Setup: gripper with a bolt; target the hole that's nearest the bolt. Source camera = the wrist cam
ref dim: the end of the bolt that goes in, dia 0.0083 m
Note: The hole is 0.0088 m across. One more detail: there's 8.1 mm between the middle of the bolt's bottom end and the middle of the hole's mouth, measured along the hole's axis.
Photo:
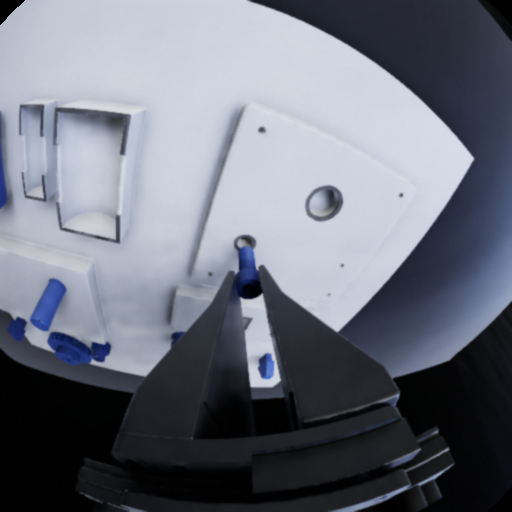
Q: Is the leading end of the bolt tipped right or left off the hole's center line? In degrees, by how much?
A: Right, 0.7°
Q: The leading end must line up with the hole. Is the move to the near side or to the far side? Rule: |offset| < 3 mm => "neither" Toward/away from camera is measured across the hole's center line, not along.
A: neither
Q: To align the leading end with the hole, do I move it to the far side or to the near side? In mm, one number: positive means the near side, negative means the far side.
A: -0.4
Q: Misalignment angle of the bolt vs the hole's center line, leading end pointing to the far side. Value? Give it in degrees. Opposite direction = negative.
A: 4.1
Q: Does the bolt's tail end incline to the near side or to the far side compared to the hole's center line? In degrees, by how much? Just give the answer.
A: Near side, 4.1°
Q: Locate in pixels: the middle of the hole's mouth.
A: (245, 243)
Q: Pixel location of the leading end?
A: (246, 252)
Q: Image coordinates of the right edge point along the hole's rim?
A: (252, 242)
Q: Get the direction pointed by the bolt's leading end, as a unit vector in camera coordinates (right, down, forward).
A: [-0.09, -0.60, 0.80]
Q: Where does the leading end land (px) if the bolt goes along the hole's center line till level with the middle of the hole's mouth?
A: (245, 243)
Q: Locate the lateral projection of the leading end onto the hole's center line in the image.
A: (246, 253)
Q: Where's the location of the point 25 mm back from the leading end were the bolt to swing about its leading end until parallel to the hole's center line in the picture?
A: (249, 287)
